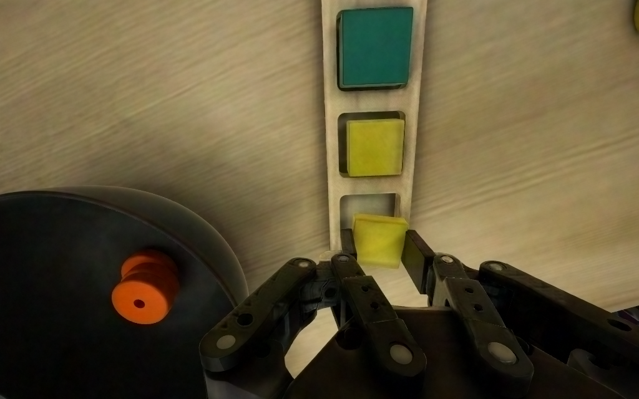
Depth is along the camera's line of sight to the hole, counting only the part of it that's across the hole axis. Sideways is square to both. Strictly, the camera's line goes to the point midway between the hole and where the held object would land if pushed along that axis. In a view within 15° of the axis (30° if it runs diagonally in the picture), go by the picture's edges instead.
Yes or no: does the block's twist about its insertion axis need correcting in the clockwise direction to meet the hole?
No

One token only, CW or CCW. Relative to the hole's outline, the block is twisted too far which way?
CW

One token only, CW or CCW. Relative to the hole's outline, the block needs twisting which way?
CCW

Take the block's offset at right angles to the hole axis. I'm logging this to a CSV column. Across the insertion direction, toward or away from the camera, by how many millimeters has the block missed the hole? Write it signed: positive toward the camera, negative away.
-8.4

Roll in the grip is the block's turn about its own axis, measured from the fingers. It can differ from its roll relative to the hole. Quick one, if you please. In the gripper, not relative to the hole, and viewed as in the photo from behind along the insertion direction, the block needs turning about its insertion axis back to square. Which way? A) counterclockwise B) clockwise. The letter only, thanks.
A
